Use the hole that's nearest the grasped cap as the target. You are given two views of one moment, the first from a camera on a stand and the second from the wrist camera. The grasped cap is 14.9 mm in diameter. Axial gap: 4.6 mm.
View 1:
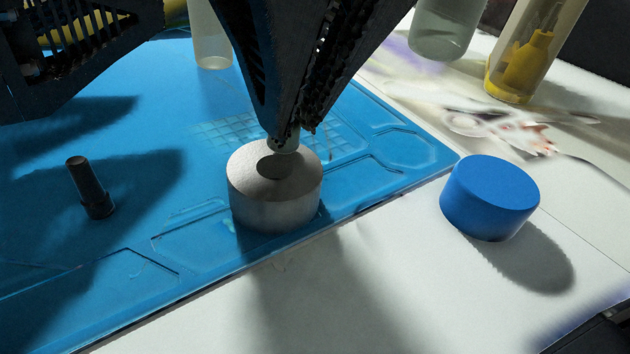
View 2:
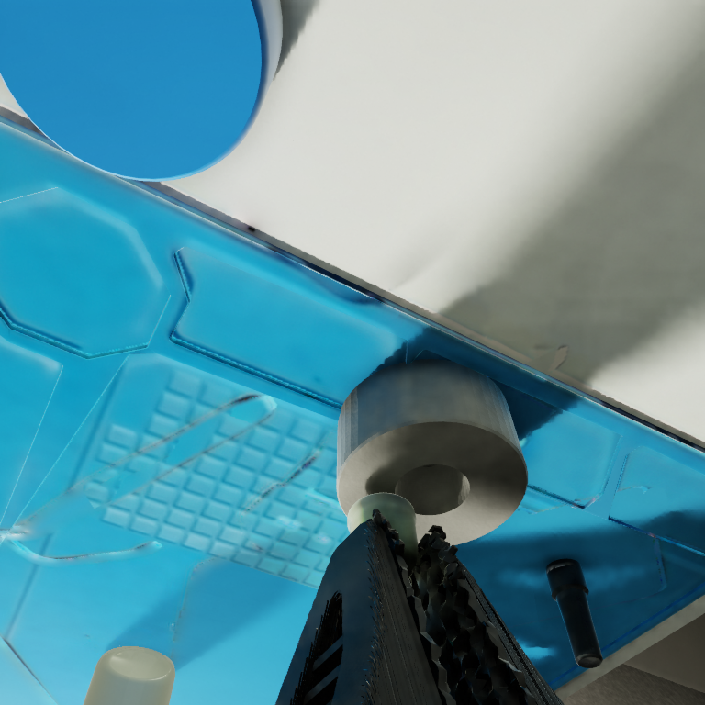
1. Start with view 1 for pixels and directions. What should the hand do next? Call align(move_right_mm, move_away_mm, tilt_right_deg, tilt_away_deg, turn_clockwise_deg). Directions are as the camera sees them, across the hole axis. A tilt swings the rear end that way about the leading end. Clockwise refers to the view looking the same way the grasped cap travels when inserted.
align(-3.0, -11.3, -3, 4, 0)
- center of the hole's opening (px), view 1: (275, 166)
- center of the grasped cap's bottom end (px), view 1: (283, 142)
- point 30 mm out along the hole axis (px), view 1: (276, 106)
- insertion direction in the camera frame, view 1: [-0.10, 0.73, 0.68]
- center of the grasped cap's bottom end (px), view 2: (381, 517)
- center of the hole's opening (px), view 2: (432, 490)
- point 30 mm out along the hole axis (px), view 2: (450, 619)
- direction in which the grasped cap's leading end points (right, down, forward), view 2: [-0.04, -0.53, 0.85]
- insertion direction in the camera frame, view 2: [-0.01, -0.60, 0.80]
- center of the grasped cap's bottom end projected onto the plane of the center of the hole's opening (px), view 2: (380, 500)
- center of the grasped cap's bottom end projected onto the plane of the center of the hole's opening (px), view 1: (282, 150)
